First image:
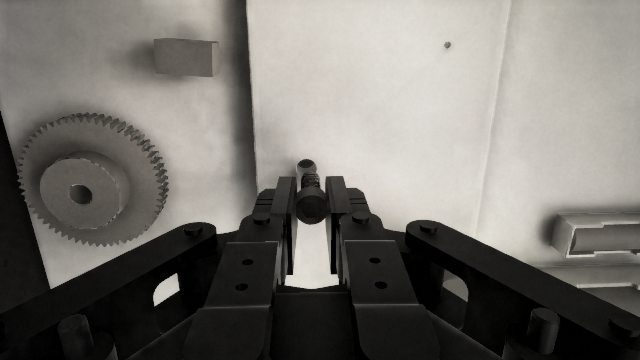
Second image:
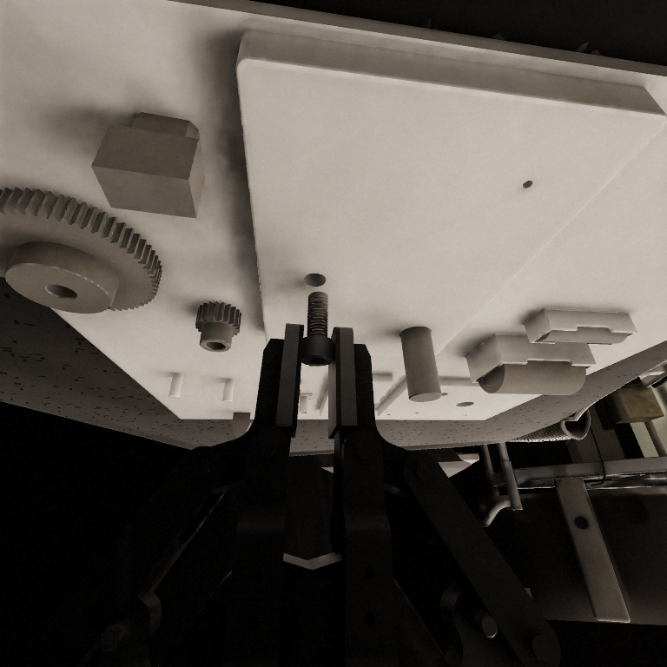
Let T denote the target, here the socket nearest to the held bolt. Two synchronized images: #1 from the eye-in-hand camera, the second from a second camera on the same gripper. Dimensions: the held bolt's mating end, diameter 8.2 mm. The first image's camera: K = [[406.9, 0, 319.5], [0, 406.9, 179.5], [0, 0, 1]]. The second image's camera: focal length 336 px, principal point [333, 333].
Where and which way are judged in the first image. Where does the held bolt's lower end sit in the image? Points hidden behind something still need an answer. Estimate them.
[310, 179]
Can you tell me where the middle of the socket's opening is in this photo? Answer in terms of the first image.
[306, 168]
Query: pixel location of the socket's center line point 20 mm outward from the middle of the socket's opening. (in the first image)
[307, 185]
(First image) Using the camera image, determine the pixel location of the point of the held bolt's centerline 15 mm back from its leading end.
[311, 194]
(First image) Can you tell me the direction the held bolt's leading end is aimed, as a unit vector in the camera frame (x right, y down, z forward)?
[-0.04, -0.41, 0.91]
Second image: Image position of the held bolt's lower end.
[318, 296]
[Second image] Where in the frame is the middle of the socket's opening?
[314, 280]
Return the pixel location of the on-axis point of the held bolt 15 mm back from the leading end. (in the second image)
[317, 329]
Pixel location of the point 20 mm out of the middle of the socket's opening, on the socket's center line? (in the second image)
[314, 323]
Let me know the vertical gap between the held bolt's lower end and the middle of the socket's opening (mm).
5.7
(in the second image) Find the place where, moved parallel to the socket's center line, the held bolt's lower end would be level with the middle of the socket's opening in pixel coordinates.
[318, 284]
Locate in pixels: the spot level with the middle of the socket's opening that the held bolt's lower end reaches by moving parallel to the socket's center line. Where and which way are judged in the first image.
[310, 175]
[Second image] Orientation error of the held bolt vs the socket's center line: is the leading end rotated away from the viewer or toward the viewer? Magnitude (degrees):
3.0° toward
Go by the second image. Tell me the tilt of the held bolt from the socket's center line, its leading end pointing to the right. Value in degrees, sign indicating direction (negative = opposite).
1.4
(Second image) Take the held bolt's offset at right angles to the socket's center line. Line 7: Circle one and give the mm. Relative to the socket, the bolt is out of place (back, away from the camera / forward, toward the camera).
Back, away from the camera, 3.1 mm
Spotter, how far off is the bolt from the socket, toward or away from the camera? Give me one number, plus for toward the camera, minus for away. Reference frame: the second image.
-3.1 mm
